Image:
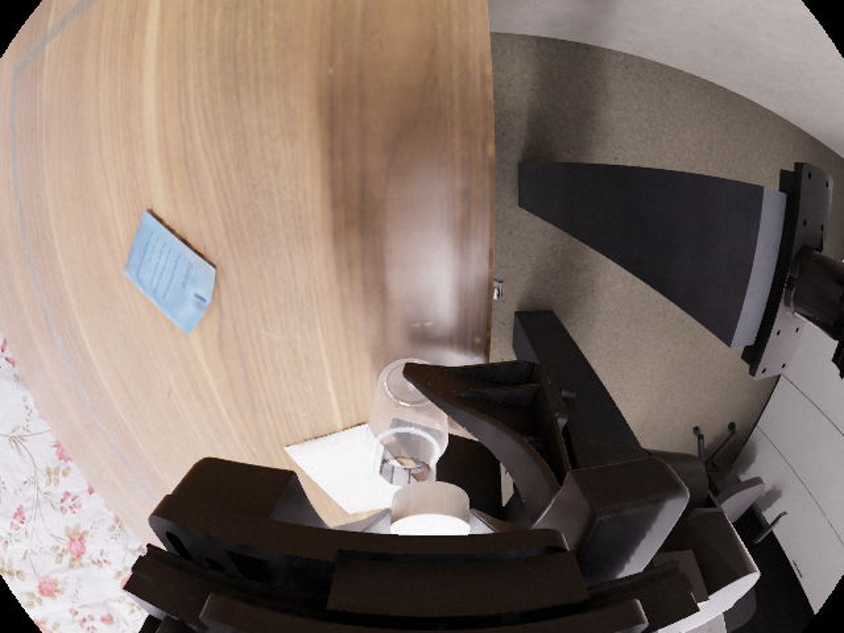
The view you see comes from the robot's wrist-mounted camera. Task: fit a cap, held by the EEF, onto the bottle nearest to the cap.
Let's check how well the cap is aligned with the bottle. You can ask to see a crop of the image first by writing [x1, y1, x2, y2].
[350, 420, 520, 590]
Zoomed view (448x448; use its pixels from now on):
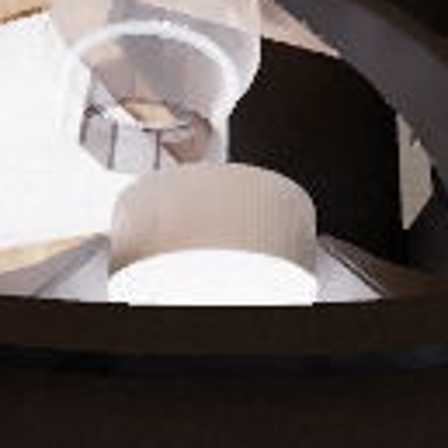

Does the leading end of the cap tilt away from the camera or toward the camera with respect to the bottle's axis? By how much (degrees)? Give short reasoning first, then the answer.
If it were straight, the cap would be seen about 56° from end-on
It's seen about 58° from end-on
Its back end leans 58 - 56 = 2° away from the camera, so its leading end points toward the camera
Answer: Toward, 2°

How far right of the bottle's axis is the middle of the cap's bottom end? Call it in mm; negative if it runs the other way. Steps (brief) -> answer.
Leading end at (213, 217), bottle at (143, 141)
Gap along the axis ≈ 14.4 mm
Pushed straight on, it lands at (214, 157)
Its miss has a component of 72.1 px right
Scale that way ≈ 5.21 px/mm
Offset = 72.1 / 5.21 = 13.8 mm
Answer: 13.8

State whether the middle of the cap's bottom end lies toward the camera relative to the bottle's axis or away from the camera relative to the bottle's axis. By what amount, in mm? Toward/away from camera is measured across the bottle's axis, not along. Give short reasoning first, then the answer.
Leading end at (213, 217), bottle at (143, 141)
Gap along the axis ≈ 14.4 mm
Pushed straight on, it lands at (214, 157)
Its miss has a component of 12.7 px away from the camera
Scale that way ≈ 3.08 px/mm
Offset = 12.7 / 3.08 = 4.1 mm
Answer: Away, 4.1 mm

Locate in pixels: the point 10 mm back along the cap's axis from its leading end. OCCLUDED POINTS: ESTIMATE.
(212, 263)

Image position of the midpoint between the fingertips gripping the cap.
(206, 255)

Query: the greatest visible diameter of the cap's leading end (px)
202 px

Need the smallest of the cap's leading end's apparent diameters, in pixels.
102 px

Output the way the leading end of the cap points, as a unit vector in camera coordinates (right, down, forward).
[0.02, -0.45, 0.89]

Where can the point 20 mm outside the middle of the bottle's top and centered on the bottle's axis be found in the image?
(134, 226)

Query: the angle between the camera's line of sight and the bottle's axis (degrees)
52°

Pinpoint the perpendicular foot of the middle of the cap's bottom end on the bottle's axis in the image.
(137, 200)

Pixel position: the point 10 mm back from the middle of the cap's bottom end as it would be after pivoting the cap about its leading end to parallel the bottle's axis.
(211, 262)

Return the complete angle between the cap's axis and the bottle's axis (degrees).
2°

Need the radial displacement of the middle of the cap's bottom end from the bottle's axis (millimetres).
14.4 mm
